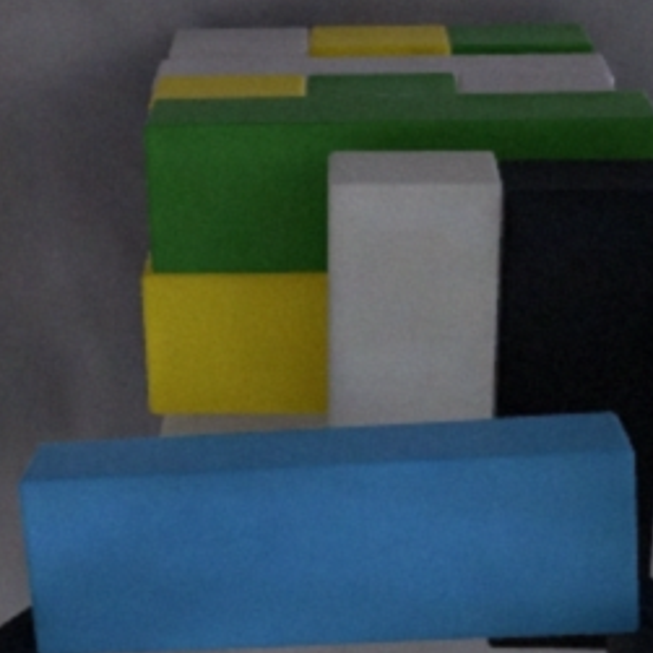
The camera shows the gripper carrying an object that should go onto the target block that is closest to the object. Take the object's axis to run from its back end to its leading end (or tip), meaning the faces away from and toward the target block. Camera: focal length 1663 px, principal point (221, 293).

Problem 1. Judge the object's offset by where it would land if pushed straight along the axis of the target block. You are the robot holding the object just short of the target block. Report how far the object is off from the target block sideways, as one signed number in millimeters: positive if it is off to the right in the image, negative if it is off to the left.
+10.1 mm
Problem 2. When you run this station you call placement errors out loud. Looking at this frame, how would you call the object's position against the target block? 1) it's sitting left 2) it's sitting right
2
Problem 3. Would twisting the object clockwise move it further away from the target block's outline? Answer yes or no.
No
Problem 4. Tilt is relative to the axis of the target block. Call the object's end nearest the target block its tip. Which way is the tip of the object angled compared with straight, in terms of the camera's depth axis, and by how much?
Away from the camera, 9°
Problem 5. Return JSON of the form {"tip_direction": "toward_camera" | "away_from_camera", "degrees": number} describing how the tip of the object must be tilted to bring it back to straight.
{"tip_direction": "toward_camera", "degrees": 9}
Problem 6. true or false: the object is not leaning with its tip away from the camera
false
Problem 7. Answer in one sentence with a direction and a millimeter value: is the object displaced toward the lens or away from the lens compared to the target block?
It is displaced 1.9 mm away from the lens.
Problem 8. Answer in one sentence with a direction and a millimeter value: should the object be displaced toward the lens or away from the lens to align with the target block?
It should be displaced 1.9 mm toward the lens.
